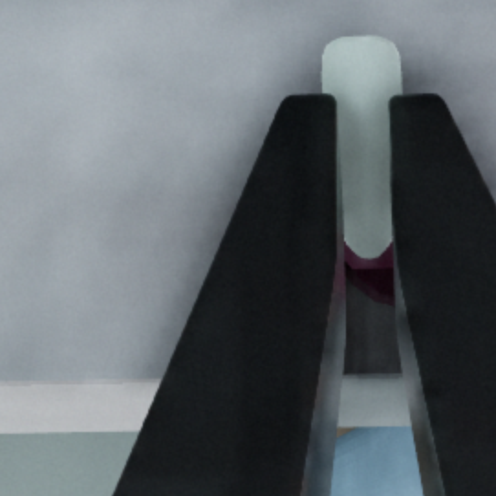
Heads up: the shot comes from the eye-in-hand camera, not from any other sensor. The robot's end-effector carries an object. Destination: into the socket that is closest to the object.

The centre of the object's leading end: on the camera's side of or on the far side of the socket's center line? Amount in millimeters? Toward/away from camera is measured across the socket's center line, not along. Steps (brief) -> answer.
Leading end at [369, 254], socket at [398, 259]
Gap along the axis ≈ 1.1 mm
Pushed straight in, it lands at [369, 259]
Its miss has a component of 0.9 px away from the camera
Scale that way ≈ 11.88 px/mm
Offset = 0.9 / 11.88 = 0.1 mm
Answer: far side, 0.1 mm
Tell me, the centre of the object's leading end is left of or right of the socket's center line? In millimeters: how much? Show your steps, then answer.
Leading end at [369, 254], socket at [398, 259]
Gap along the axis ≈ 1.1 mm
Pushed straight in, it lands at [369, 259]
Its miss has a component of 28.6 px left
Scale that way ≈ 12.37 px/mm
Offset = 28.6 / 12.37 = 2.3 mm
Answer: left, 2.3 mm
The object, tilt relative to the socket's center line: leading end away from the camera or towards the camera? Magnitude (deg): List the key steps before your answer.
If it were straight, the object would be seen about 20° from end-on
It's seen about 44° from end-on
Its rear end leans 44 - 20 = 24° away from the camera, so its leading end points towards the camera
Answer: towards, 24°
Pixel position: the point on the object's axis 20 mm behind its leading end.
[360, 58]
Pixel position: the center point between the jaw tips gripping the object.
[372, 109]
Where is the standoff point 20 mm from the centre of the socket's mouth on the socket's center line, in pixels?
[398, 161]
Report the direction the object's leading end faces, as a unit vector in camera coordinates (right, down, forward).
[0.06, 0.82, 0.57]
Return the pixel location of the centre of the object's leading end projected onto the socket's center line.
[398, 255]
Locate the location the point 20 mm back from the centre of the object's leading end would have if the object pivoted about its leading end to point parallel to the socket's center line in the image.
[364, 154]
